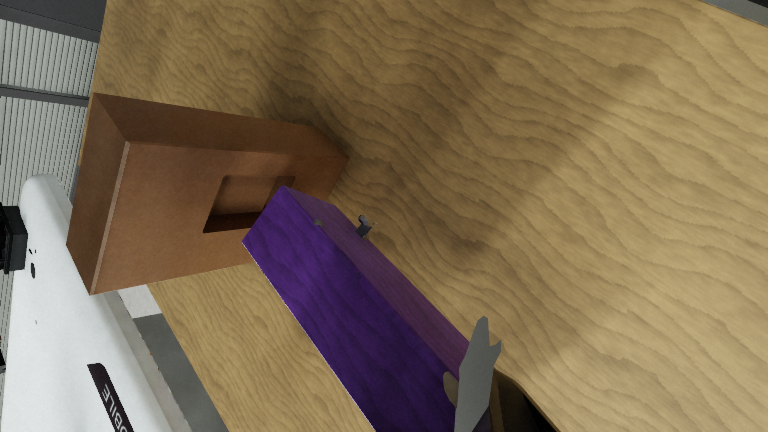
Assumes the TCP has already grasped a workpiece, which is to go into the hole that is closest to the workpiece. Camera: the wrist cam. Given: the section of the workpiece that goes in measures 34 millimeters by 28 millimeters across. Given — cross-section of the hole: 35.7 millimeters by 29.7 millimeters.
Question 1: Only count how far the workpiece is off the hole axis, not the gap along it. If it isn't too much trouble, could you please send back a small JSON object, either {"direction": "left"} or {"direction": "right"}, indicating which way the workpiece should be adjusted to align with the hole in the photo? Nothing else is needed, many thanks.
{"direction": "left"}

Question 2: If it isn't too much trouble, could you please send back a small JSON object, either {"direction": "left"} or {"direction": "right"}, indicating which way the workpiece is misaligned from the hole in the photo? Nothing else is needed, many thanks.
{"direction": "right"}

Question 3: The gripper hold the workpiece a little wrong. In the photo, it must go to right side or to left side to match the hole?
Left side

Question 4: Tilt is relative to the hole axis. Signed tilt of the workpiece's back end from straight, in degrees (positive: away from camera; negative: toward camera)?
-6°

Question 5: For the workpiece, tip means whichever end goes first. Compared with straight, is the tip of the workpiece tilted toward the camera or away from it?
The tip is tilted 6° away from the camera.

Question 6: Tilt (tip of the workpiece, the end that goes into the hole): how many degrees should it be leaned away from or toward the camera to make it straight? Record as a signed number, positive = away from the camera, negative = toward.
-6°

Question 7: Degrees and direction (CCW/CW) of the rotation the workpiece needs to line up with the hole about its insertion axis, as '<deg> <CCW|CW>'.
16 CCW

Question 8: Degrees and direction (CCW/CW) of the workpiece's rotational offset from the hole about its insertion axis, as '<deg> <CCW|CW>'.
16 CW
